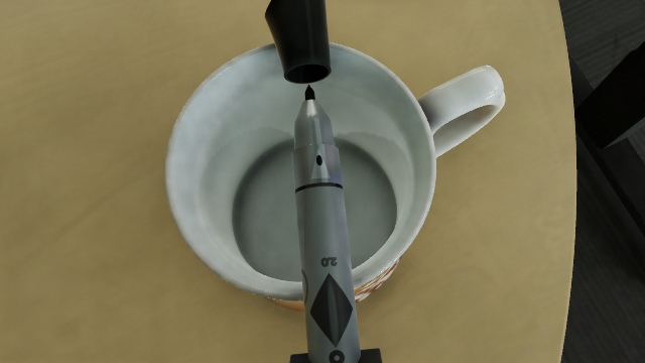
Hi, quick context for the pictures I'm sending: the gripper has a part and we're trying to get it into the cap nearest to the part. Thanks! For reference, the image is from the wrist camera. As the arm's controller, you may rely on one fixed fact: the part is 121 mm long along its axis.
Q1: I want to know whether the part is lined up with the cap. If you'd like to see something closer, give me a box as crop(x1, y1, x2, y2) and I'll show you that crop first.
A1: crop(230, 20, 360, 150)
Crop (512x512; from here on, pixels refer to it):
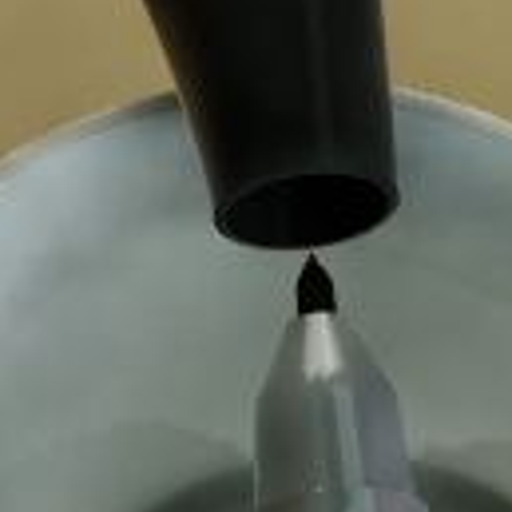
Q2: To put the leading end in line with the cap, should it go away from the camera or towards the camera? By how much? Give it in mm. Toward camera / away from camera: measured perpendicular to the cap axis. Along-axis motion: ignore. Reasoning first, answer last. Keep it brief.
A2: Leading end at [311, 251], cap at [307, 210]
Gap along the axis ≈ 4.5 mm
Pushed straight in, it lands at [305, 202]
Its miss has a component of 8.4 px towards the camera
Scale that way ≈ 5.21 px/mm
Offset = 8.4 / 5.21 = 1.6 mm
Answer: 1.6 mm away
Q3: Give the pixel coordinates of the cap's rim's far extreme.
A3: [310, 245]
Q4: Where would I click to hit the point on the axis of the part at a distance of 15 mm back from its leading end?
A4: [326, 416]
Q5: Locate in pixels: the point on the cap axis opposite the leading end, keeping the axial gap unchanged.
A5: [312, 259]
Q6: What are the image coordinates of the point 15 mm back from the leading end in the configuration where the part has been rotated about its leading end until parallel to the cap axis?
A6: [329, 418]
